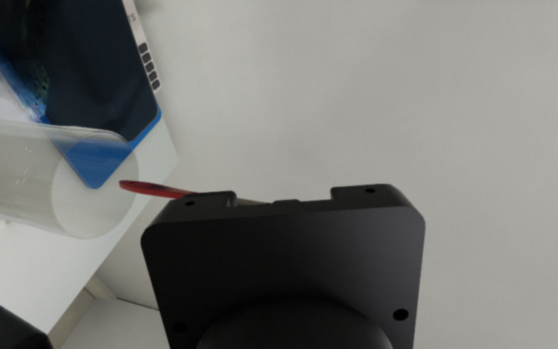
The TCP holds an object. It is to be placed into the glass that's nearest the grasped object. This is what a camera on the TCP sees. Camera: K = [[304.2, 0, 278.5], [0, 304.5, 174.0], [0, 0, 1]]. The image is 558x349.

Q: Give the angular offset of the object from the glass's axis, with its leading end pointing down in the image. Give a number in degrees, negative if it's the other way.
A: 0
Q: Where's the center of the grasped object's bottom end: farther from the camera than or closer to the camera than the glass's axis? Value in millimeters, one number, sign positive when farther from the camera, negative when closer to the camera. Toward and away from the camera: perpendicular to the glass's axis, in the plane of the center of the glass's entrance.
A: 13
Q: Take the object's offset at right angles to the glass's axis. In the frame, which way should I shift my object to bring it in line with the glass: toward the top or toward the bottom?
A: bottom
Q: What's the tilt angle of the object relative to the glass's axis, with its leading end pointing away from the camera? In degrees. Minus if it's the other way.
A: 14
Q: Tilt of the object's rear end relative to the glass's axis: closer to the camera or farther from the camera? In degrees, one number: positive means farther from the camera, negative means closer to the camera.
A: -14
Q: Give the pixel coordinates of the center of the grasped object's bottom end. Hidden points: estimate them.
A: x=120, y=183
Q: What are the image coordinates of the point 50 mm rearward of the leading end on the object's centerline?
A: x=164, y=191
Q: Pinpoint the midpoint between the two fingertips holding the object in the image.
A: x=286, y=208
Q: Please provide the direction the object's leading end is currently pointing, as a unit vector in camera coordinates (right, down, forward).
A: [-0.88, -0.10, 0.46]
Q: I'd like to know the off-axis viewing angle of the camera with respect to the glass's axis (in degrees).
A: 48 degrees
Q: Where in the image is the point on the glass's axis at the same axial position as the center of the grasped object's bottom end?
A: x=107, y=186
